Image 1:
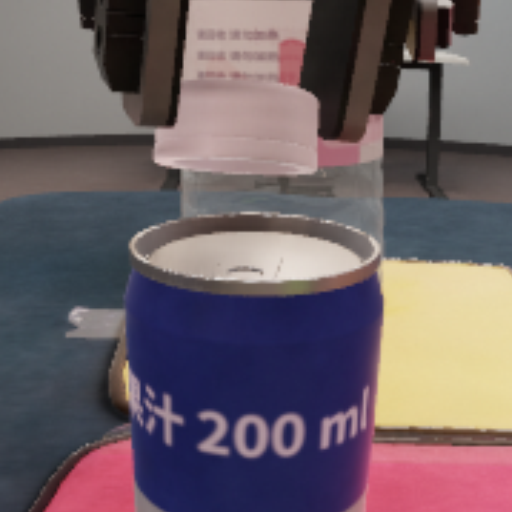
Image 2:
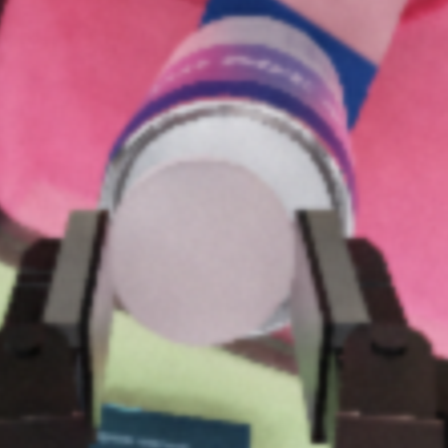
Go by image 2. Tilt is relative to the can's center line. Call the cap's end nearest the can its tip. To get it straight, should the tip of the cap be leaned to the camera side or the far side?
Lean it 15.6° to the camera side.
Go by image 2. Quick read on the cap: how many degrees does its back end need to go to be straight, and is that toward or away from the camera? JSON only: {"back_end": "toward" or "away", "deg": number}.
{"back_end": "away", "deg": 15.6}
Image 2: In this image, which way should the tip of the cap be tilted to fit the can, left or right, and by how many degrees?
Right, 4.7 degrees
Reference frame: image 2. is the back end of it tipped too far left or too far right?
right
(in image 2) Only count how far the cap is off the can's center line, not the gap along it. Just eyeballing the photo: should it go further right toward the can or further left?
It should go further right.
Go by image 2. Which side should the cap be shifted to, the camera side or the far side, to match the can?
The far side, 1.4 mm.
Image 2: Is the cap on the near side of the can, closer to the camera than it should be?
Yes
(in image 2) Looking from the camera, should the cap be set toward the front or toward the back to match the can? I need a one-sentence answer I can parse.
It should be set toward the back.
